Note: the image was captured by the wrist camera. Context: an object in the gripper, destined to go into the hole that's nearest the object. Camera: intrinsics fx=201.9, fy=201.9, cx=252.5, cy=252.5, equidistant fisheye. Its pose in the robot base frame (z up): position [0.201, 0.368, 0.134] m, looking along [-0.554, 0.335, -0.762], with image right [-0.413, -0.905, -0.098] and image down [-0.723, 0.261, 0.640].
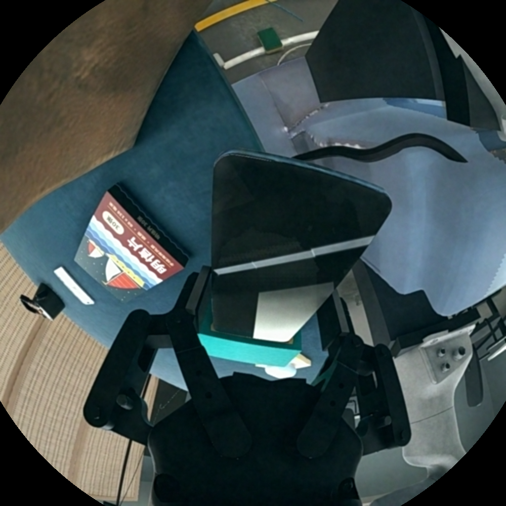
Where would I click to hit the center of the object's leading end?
[250, 334]
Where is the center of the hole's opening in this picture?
[252, 333]
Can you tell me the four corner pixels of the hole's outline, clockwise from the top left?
[216, 322], [289, 334], [289, 343], [214, 330]
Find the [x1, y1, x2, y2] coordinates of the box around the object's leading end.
[217, 325, 283, 341]
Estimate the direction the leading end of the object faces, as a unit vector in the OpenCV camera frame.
[-0.15, 0.67, 0.73]
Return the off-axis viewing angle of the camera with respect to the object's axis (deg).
21 degrees
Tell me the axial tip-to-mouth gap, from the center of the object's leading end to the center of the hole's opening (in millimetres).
2 mm
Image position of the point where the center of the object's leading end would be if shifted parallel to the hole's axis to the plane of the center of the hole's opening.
[250, 335]
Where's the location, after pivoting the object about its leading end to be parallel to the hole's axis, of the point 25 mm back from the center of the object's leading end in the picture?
[255, 321]
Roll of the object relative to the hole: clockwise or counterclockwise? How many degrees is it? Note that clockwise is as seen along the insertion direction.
Counterclockwise, 1 degree
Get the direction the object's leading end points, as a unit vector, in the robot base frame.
[-0.82, 0.56, -0.12]
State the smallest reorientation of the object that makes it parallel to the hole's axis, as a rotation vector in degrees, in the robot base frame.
[4, 5, -1]
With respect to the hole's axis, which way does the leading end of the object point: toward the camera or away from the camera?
Away
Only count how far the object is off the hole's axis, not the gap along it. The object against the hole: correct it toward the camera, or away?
away
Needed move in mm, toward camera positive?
-3 mm
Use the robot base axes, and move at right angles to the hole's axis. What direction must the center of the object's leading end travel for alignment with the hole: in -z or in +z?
-z
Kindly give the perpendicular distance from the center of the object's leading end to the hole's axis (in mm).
3 mm
